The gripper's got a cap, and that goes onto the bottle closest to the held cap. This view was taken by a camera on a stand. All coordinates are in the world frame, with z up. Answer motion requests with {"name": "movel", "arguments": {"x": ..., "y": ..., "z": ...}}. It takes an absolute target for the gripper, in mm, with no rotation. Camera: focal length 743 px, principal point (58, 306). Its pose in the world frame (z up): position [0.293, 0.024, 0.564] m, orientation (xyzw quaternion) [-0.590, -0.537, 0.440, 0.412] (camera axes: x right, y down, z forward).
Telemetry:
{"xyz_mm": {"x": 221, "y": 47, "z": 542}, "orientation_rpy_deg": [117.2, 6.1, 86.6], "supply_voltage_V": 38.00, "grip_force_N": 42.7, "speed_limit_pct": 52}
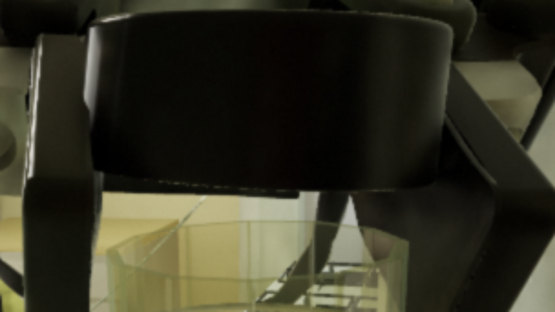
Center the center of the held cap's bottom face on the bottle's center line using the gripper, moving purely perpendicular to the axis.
{"name": "movel", "arguments": {"x": 223, "y": 47, "z": 542}}

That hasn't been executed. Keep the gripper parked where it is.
{"name": "movel", "arguments": {"x": 221, "y": 47, "z": 542}}
